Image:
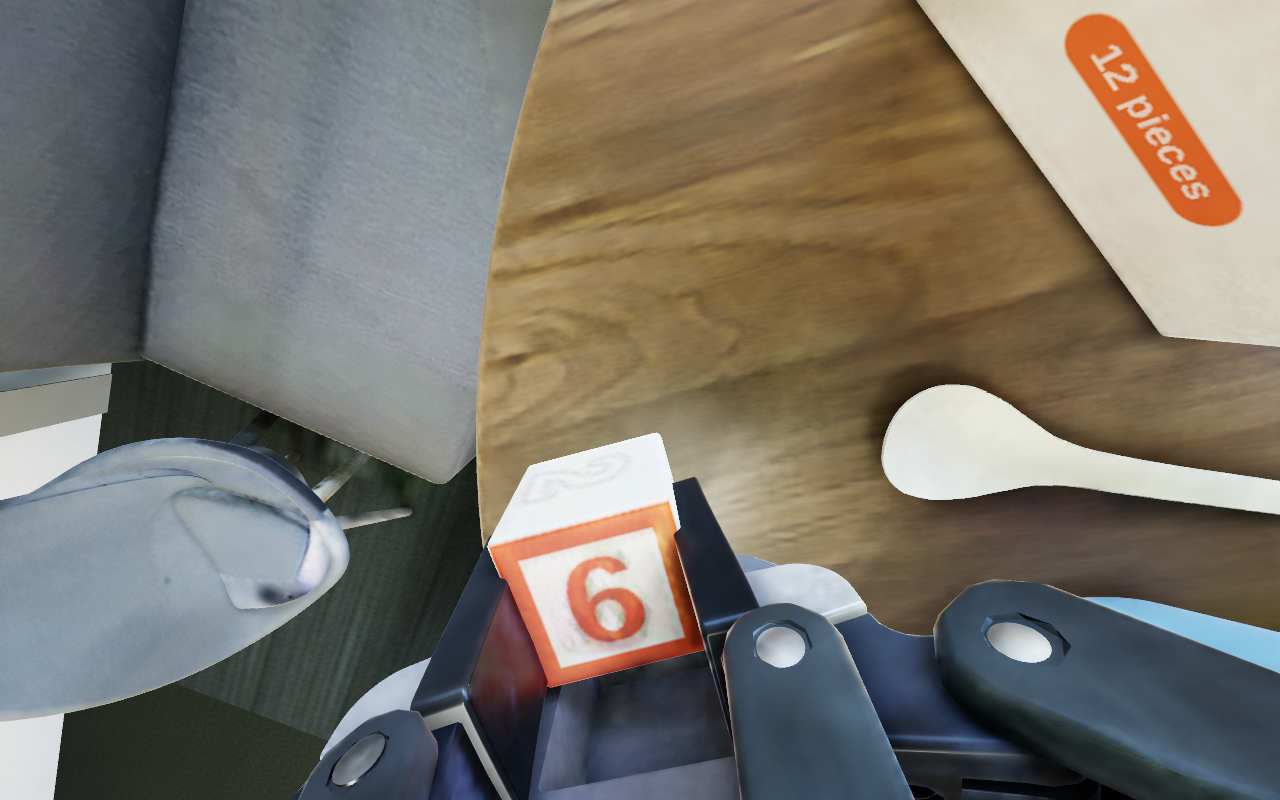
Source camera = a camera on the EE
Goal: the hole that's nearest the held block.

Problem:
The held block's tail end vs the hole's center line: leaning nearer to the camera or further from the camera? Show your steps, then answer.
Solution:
Leading end at (629, 608)
20 mm back along its center line: (602, 522)
If it were straight, that would be at (602, 520)
The difference has a component of 2.0 px nearer to the camera
At about 2.36 px/mm, that's 2.0 / 2.36 = 0.8 mm
Its tail end leans asin(0.8 / 20) = 2° that way, so its leading end points further from the camera
=> nearer

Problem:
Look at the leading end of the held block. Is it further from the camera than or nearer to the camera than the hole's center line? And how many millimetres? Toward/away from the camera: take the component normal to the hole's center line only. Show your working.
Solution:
Leading end at (629, 608), hole at (650, 672)
Gap along the axis ≈ 5.3 mm
Pushed straight in, it lands at (636, 630)
Its miss has a component of 44.7 px further from the camera
Scale that way ≈ 3.85 px/mm
Offset = 44.7 / 3.85 = 11.6 mm
=> 11.6 mm further

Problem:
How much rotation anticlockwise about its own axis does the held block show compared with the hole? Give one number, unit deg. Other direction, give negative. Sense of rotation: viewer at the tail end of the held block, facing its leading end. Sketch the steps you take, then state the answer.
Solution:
Across its leading end, its midline runs from (559, 624) to (701, 591)
Matched to the hole, that would run from (559, 622) to (702, 593)
So it's rolled about 2° anticlockwise
=> 2

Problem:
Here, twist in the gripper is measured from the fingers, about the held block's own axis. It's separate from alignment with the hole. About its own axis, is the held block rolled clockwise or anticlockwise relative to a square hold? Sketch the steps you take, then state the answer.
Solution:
Across its leading end, its midline runs from (559, 624) to (701, 591)
Square in the fingers, that would run from (558, 627) to (701, 588)
So it's rolled about 3° clockwise
=> clockwise
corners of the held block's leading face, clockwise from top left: (569, 576), (691, 546), (715, 653), (545, 692)
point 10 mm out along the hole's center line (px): (636, 626)
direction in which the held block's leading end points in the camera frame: [0.26, 0.93, 0.26]
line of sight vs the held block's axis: 52 degrees
